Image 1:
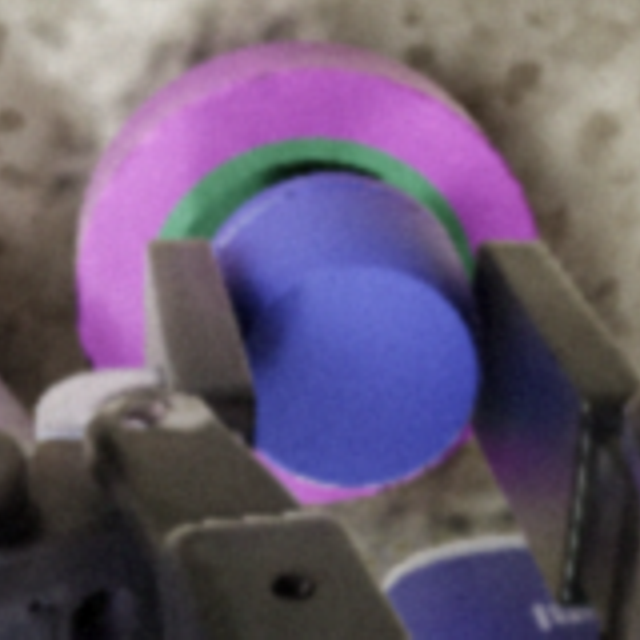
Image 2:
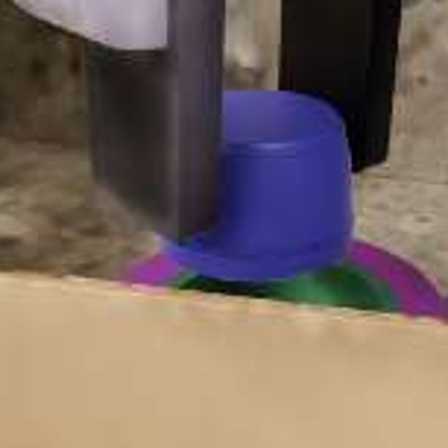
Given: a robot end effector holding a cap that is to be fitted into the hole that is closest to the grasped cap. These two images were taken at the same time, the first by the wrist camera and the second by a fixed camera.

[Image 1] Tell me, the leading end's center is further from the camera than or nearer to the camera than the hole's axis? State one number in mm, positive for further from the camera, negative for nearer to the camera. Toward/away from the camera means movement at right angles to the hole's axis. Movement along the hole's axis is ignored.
-4.4
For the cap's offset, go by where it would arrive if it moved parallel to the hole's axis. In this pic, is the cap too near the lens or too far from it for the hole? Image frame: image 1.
Too near
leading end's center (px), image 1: [328, 297]
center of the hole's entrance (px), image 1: [309, 296]
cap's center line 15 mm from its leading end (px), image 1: [348, 352]
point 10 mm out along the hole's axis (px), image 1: [321, 329]
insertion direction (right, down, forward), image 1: [0.00, -0.25, 0.97]
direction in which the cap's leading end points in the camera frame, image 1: [0.00, -0.25, 0.97]
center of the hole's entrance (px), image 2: [276, 308]
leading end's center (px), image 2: [258, 236]
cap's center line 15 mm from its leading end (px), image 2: [257, 153]
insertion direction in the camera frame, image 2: [-0.09, 0.91, 0.41]
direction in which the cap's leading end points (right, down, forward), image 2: [-0.08, 0.91, 0.41]
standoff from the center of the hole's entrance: 11.8 mm
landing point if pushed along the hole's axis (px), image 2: [258, 296]
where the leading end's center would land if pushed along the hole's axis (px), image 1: [314, 260]
